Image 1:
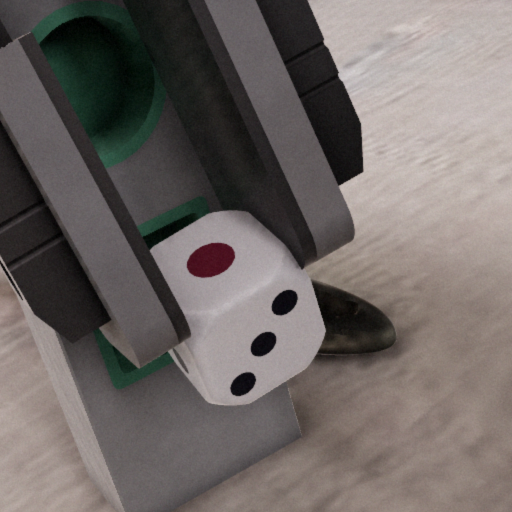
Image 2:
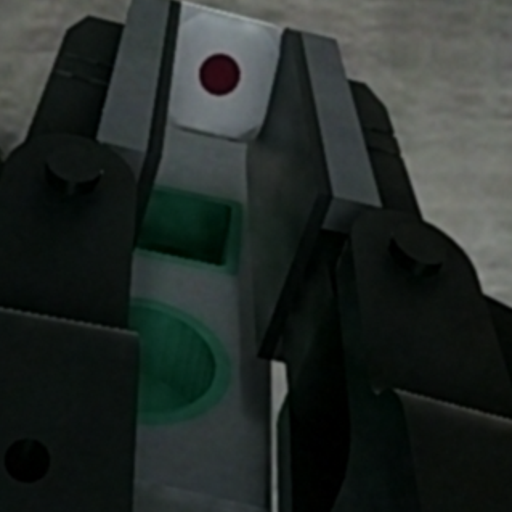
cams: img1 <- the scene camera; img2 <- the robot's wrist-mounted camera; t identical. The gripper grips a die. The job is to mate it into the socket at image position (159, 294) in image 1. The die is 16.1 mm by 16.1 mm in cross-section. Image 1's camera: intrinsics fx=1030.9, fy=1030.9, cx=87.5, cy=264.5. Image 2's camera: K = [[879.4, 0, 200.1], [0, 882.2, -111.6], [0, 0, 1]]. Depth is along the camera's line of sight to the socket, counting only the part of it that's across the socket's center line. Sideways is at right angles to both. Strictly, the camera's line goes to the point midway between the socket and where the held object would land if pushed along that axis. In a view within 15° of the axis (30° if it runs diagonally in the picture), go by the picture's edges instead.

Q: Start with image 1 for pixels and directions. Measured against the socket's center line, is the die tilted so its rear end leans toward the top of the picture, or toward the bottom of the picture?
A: down

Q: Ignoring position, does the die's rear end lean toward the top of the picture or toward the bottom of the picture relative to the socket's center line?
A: down

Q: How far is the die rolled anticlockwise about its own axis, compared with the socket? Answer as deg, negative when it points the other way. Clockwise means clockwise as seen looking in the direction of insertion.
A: 8

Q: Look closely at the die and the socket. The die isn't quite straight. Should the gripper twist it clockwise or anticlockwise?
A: clockwise

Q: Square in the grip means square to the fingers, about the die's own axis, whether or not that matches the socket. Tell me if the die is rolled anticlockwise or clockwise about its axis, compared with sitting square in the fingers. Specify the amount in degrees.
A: 1 degree anticlockwise

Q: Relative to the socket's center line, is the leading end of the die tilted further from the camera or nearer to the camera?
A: nearer

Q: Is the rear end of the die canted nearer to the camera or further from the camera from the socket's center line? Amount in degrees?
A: 9 degrees further

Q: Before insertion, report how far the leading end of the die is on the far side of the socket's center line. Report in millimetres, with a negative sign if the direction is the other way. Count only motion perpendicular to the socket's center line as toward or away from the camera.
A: -11

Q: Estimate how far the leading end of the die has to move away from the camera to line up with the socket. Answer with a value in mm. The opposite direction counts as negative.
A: 11

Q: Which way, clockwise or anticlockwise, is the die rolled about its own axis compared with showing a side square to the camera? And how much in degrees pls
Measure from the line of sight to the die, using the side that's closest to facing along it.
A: 16 degrees clockwise
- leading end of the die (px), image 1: [197, 273]
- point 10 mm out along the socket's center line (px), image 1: [190, 315]
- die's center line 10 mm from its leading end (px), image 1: [236, 316]
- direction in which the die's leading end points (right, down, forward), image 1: [-0.39, -0.49, 0.78]
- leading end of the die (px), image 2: [199, 122]
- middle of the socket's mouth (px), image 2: [169, 221]
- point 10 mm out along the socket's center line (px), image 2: [180, 163]
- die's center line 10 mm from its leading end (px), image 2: [216, 54]
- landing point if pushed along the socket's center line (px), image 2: [172, 263]
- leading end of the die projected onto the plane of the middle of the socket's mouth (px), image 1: [125, 230]

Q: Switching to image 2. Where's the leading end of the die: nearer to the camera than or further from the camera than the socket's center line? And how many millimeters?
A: 12 mm nearer

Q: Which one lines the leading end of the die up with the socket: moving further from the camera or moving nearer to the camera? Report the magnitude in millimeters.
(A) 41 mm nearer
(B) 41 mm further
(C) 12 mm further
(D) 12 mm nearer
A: C
